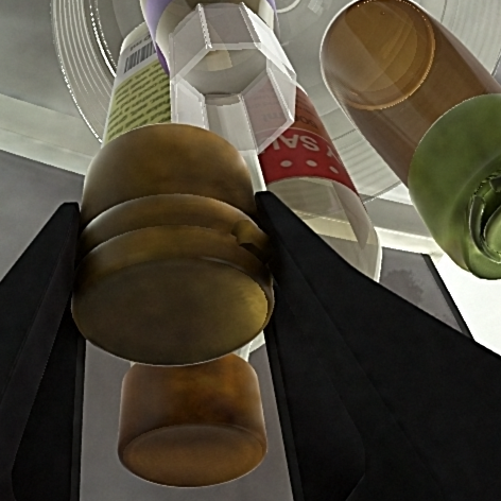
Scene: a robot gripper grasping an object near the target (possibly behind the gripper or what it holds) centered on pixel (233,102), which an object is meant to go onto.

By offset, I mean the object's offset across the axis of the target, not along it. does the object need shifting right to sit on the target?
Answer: yes

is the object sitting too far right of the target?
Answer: no

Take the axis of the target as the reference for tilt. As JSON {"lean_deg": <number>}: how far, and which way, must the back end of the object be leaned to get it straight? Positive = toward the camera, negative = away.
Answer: {"lean_deg": 8}

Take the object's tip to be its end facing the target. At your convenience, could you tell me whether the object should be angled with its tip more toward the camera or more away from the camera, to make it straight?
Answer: Away

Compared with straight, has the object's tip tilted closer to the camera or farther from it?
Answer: Closer to the camera.

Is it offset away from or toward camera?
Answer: Away

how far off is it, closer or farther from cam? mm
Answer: farther, 12.7 mm

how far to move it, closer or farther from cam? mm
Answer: closer, 12.7 mm
